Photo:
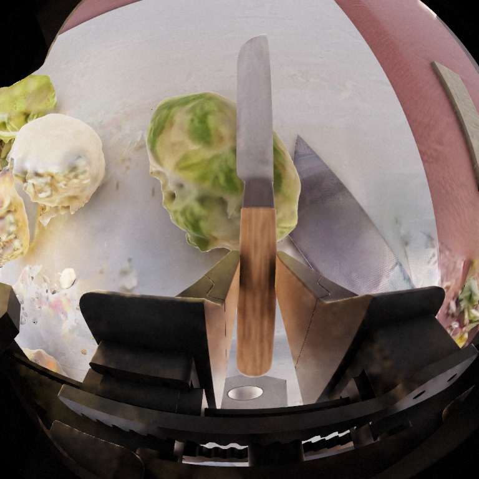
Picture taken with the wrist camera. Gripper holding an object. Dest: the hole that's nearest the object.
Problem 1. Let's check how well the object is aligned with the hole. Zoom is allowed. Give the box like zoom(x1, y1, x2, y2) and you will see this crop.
zoom(120, 279, 320, 479)
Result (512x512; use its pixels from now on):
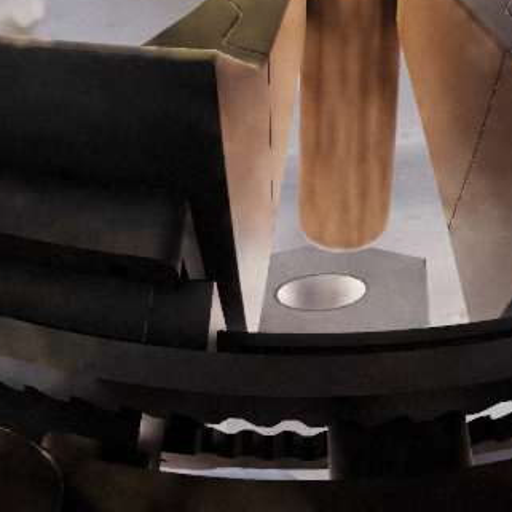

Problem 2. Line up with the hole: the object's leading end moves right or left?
Left

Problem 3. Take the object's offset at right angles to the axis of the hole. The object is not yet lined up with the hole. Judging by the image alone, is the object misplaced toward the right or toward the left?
Toward the right

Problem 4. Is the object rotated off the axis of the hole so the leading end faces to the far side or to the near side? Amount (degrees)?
Far side, 14.6°
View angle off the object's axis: 47.4°
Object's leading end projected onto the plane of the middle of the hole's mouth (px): (349, 312)
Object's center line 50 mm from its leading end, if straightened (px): (325, 36)

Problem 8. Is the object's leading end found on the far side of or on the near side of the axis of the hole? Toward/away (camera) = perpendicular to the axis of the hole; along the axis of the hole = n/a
Near side

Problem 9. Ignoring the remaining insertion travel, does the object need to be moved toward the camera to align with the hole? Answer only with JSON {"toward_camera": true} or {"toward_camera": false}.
{"toward_camera": false}

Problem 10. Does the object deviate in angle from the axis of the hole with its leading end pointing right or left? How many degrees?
Left, 4.9°

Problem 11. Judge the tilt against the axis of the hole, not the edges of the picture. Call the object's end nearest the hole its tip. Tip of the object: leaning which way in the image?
Left
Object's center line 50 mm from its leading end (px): (349, 52)
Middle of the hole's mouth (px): (321, 291)
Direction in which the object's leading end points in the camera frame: [0.00, 0.99, 0.15]
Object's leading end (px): (342, 236)
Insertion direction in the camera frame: [0.09, 0.99, -0.10]
